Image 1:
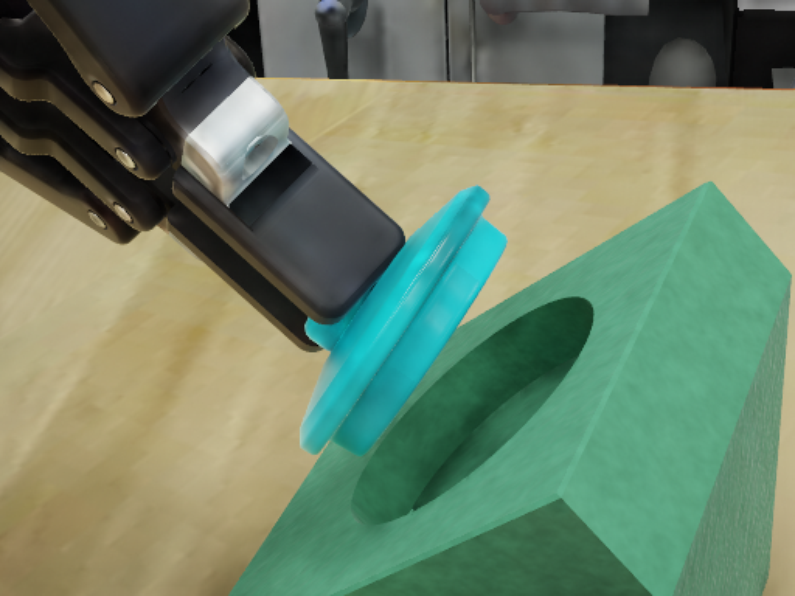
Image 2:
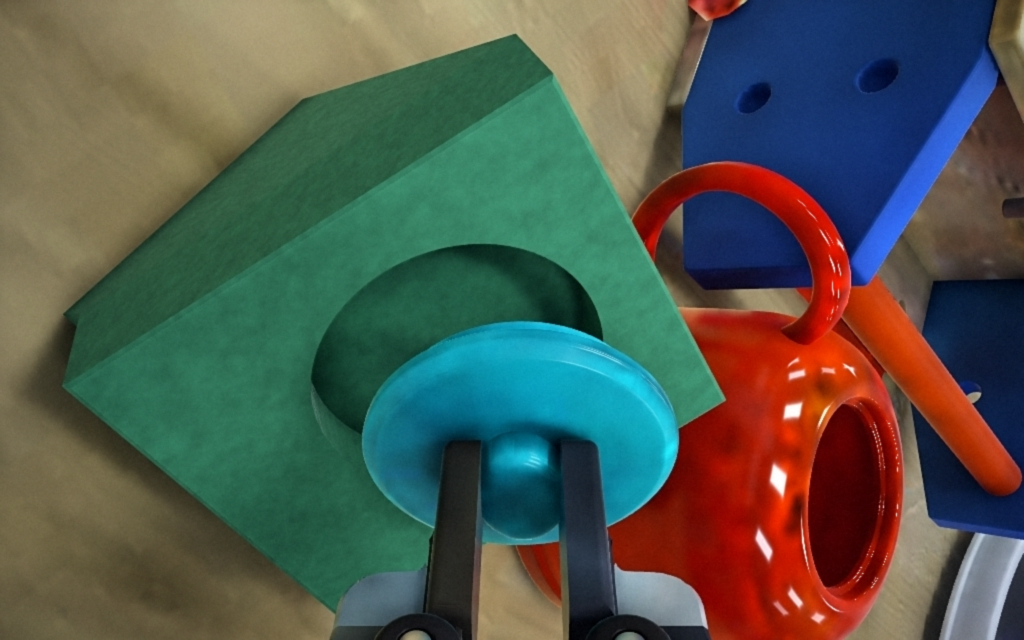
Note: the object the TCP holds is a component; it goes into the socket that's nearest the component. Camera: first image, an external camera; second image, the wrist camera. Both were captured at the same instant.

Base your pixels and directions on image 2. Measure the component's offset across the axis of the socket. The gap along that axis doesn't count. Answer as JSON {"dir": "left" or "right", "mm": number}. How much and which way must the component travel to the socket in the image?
{"dir": "left", "mm": 7.6}

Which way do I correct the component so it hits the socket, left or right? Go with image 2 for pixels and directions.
left

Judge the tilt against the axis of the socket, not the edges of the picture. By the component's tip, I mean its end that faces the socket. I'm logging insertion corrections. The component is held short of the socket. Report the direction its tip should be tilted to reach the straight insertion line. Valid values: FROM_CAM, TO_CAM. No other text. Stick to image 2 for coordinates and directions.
FROM_CAM

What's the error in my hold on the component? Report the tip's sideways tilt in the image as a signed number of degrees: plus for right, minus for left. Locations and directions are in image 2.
17°

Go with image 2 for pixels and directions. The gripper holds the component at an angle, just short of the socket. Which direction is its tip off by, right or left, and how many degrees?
Right, 17 degrees
